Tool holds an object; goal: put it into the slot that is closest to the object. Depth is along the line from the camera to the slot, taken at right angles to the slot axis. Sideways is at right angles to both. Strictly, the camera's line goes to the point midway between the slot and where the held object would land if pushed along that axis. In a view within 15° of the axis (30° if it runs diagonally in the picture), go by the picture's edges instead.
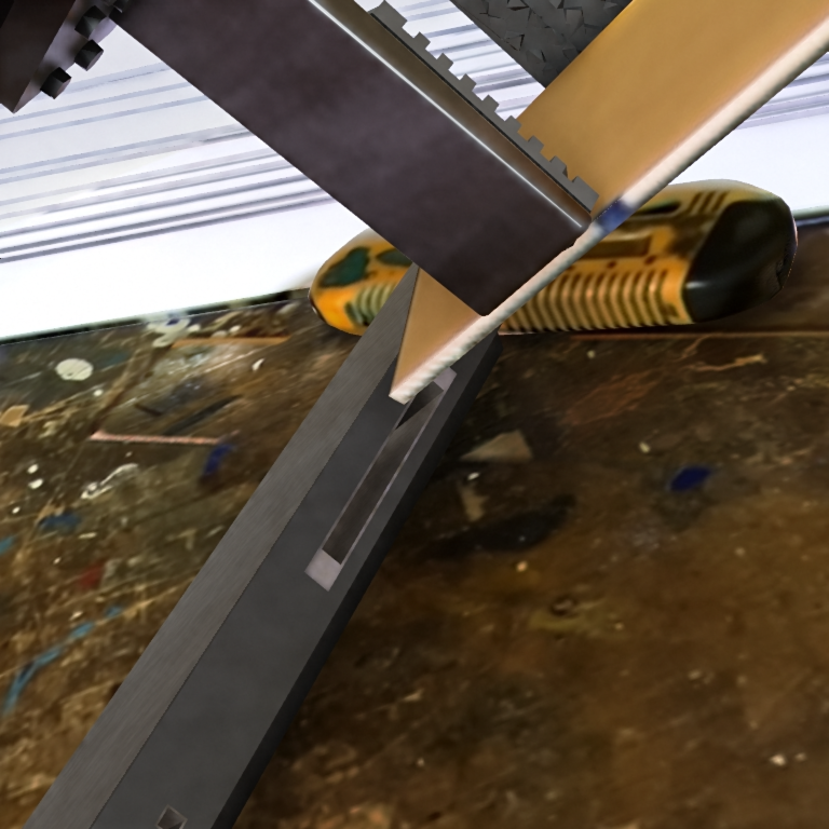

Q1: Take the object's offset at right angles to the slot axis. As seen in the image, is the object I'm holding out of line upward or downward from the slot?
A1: upward
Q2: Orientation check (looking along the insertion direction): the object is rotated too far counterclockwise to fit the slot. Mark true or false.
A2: True
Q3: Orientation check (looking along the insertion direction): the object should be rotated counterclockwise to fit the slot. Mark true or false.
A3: False
